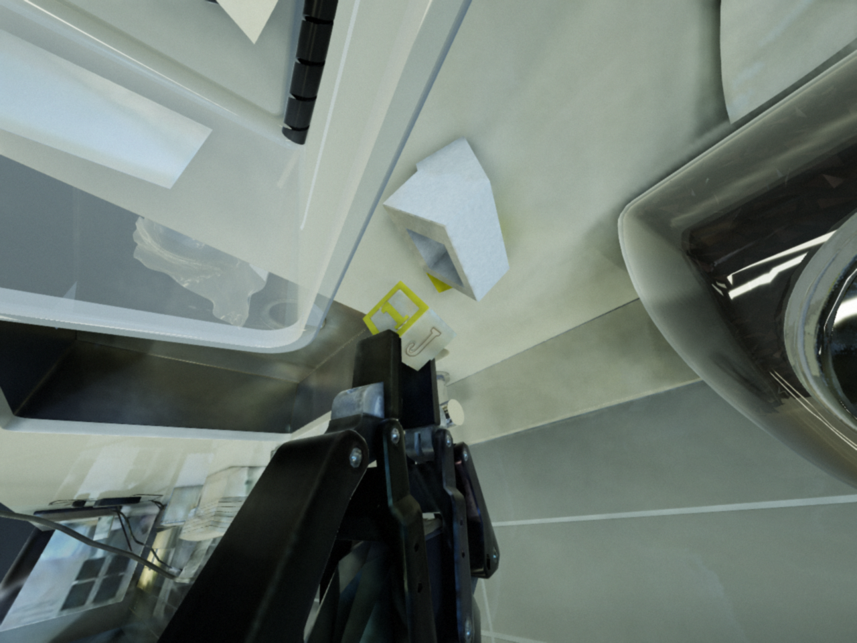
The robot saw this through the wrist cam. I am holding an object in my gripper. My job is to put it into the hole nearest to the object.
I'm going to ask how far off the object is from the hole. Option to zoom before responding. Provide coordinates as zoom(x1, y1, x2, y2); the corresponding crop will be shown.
zoom(350, 130, 580, 360)
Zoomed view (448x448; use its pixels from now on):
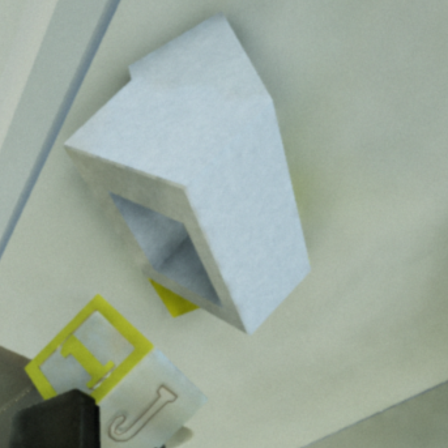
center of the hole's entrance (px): [166, 250]
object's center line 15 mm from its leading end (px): [116, 386]
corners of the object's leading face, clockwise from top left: [98, 293], [153, 344], [209, 399], [154, 348]
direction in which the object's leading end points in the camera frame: [0.69, -0.72, -0.03]
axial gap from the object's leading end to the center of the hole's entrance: 25.5 mm
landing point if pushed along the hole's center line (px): [216, 281]
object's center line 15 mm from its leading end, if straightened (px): [116, 386]
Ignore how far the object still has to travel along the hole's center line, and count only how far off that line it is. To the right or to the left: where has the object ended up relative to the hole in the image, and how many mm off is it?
To the right, 16.6 mm
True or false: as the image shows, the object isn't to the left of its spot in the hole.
True
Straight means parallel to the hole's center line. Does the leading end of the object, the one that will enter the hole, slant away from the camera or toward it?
toward
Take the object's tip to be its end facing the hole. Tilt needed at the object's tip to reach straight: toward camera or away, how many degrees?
Away, 9°
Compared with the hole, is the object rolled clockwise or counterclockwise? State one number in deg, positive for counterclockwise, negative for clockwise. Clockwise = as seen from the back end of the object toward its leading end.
3
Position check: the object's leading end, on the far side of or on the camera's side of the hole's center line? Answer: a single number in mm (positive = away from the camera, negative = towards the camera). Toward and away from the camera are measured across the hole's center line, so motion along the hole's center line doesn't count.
-12.1
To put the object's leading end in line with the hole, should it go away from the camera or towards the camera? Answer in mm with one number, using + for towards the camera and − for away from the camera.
-12.1
